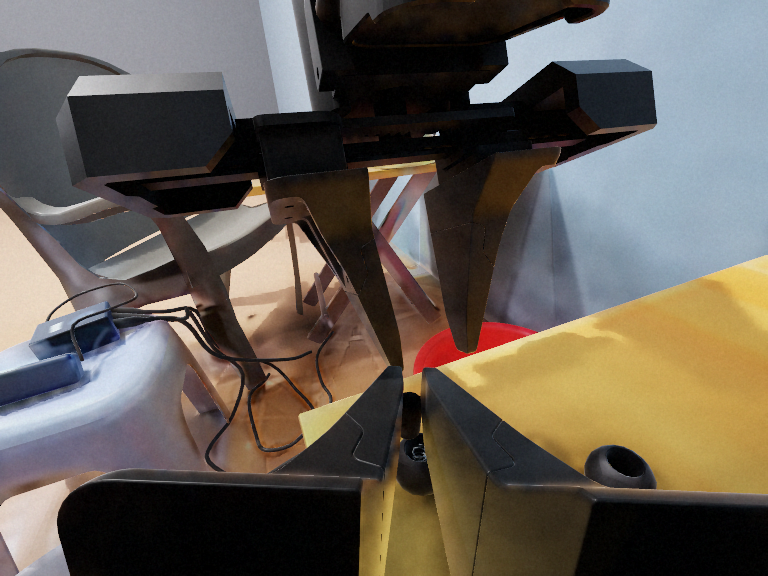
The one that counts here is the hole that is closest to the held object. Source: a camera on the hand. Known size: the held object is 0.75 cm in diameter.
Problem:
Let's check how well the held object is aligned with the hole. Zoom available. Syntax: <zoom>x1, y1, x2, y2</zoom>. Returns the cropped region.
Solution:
<zoom>360, 390, 460, 490</zoom>
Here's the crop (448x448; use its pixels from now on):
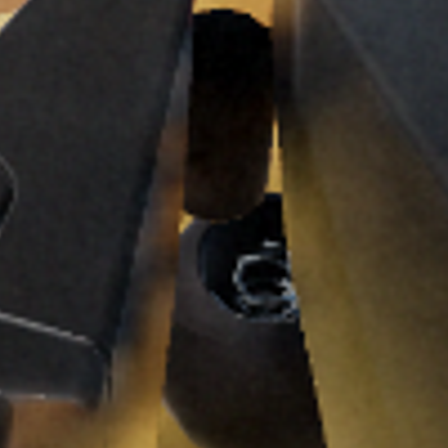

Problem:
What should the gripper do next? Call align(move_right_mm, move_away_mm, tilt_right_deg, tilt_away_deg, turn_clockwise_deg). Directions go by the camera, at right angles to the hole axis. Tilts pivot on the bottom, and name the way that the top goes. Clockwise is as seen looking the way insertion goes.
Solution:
align(3.6, -4.2, -6, -3, 0)

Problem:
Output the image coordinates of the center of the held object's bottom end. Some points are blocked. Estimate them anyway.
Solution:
(213, 181)

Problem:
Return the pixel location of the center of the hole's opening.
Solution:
(268, 258)

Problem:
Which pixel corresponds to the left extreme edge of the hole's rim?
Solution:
(201, 259)

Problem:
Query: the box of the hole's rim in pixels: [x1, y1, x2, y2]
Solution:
[202, 203, 334, 319]

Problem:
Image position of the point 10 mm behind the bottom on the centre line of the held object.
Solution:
(222, 73)

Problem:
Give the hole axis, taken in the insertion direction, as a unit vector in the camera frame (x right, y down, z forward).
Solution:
[0.06, 0.88, 0.47]

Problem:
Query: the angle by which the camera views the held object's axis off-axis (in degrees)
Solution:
43 degrees

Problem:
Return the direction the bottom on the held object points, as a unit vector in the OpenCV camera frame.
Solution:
[-0.04, 0.91, 0.42]

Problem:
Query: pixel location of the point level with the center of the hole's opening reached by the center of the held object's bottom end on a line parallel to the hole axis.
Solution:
(214, 208)

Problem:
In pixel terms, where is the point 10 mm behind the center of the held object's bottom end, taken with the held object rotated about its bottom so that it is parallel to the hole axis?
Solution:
(208, 79)

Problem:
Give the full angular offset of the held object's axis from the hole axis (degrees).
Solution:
7 degrees
